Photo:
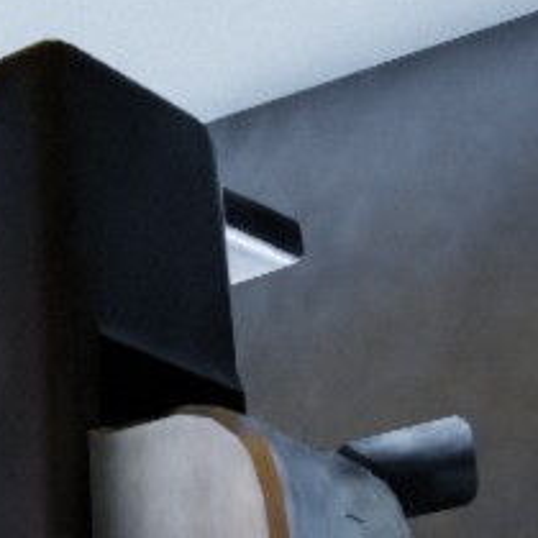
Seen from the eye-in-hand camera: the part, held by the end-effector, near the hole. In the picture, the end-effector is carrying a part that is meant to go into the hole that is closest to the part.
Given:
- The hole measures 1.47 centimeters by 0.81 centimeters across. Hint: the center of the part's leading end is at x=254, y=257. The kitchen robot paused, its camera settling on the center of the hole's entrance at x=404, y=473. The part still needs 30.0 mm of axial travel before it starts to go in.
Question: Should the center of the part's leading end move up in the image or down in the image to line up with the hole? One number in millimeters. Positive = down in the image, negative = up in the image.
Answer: 8

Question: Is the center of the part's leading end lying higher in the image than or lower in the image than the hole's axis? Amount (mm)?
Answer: 8 mm higher

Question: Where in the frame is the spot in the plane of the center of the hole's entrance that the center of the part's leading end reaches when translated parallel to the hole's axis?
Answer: x=409, y=371

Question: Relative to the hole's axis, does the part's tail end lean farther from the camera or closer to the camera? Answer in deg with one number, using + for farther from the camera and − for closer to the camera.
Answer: -4

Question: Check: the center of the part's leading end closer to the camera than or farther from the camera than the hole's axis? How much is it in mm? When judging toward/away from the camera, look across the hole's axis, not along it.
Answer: 5 mm farther

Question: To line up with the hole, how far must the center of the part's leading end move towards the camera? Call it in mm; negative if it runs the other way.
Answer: 5

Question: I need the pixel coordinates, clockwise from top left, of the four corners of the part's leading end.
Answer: x=201, y=253, x=302, y=217, x=309, y=262, x=207, y=297

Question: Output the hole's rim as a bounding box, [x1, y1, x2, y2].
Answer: [332, 412, 481, 534]

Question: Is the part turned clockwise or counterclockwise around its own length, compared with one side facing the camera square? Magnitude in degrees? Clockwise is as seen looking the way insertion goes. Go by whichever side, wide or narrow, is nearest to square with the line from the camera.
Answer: 36° counterclockwise

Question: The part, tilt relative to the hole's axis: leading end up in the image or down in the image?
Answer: up

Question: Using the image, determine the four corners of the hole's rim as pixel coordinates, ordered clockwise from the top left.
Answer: x=332, y=446, x=469, y=412, x=481, y=502, x=339, y=534
